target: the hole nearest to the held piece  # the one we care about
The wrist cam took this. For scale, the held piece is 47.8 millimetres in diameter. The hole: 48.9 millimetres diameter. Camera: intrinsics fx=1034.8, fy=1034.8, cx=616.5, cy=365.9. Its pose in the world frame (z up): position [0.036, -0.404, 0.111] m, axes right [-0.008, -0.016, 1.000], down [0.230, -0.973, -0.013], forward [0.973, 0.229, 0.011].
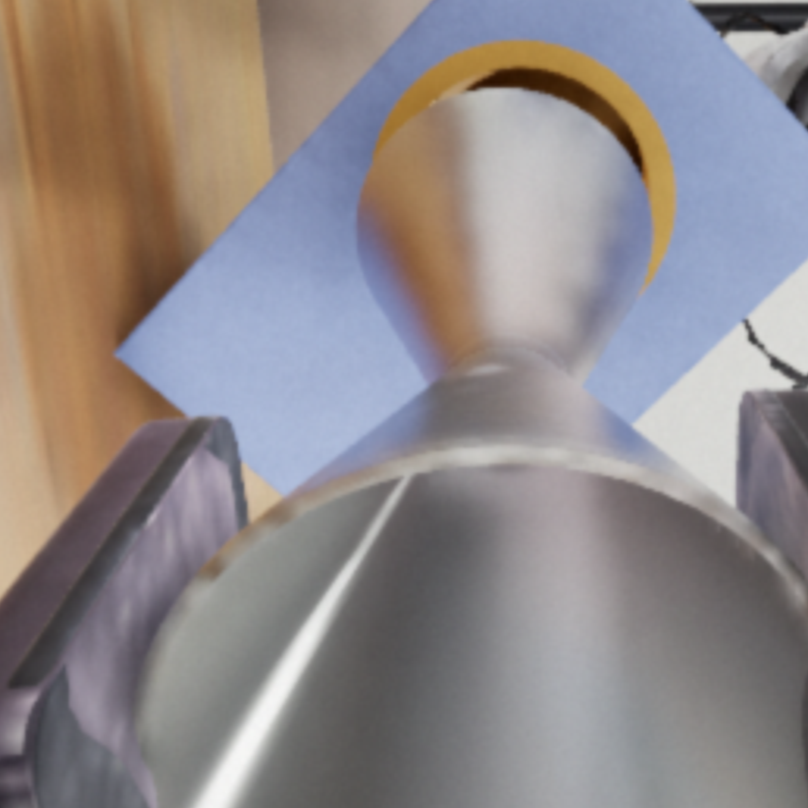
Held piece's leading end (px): (506, 238)
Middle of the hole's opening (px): (523, 200)
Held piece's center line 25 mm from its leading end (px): (506, 286)
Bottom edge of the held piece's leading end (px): (510, 374)
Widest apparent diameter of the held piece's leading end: 297 px
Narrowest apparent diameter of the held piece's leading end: 285 px
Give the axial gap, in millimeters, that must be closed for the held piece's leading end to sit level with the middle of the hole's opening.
Can't tell exactly when looking along the axis: probably 22 to 43 mm. A side view would help.
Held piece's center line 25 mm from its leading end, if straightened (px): (490, 268)
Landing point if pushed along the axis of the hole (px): (521, 210)
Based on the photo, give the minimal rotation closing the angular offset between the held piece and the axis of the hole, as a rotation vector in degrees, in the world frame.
[2, -4, -6]
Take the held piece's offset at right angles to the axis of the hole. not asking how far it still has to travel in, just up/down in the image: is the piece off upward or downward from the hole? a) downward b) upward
a
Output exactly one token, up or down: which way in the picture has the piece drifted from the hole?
down
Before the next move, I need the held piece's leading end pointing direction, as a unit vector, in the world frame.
[0.81, 0.58, -0.08]
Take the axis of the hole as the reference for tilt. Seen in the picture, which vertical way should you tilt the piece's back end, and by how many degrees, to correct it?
Up, 6°
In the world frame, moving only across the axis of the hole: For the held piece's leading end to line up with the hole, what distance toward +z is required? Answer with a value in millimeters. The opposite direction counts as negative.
0.4
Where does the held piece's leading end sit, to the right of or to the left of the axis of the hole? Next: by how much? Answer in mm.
0.4 mm left
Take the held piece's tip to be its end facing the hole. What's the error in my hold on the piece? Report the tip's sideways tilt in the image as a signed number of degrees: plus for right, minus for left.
-5°
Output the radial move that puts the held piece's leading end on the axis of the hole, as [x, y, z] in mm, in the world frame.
[-1.0, 1.7, 0.4]
